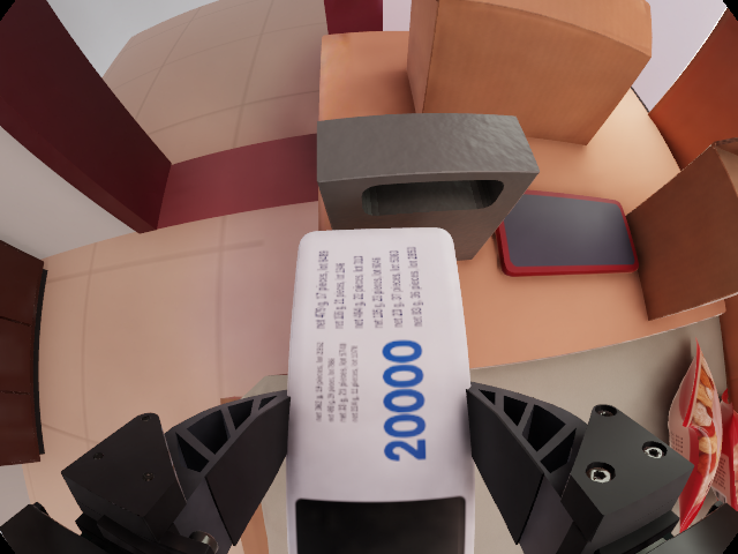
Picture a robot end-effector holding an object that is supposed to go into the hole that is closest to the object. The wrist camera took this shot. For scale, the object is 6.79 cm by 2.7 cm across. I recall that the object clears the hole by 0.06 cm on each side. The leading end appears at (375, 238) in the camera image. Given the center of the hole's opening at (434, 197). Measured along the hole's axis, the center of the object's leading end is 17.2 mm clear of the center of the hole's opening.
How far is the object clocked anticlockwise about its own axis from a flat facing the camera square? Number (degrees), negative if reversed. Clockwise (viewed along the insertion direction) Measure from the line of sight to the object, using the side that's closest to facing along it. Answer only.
1

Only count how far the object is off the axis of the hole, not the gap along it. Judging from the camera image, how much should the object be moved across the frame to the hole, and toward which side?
30.0 mm toward the right

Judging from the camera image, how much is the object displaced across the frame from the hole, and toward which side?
30.0 mm toward the left

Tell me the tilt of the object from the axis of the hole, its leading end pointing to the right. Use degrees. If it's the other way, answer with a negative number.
3

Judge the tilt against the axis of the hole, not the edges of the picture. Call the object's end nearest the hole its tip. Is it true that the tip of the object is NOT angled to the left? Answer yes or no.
yes

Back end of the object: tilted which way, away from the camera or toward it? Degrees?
Toward the camera, 9°

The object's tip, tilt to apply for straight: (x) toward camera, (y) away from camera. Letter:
x
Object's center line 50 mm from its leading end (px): (378, 347)
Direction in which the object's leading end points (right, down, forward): [-0.01, -0.90, 0.43]
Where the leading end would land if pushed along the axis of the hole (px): (372, 205)
